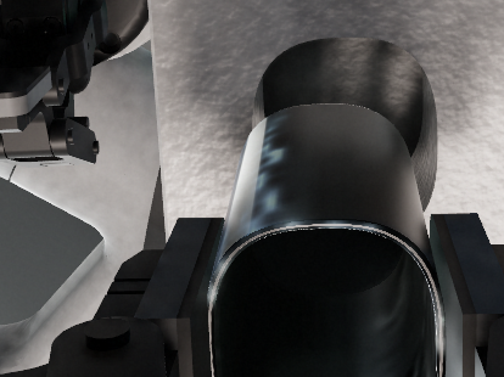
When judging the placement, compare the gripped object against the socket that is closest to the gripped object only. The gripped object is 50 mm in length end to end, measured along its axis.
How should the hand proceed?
Shift the gripped object 0.4 cm to the right and 1.0 cm toward the viewer. Then push it straight in.
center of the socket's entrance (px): (345, 144)
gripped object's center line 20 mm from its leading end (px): (326, 251)
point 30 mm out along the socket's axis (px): (348, 209)
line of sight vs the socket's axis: 18.8°
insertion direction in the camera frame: [0.02, -0.26, 0.97]
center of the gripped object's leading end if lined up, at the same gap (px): (345, 148)
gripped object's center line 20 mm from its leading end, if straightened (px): (325, 248)
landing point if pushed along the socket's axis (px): (326, 196)
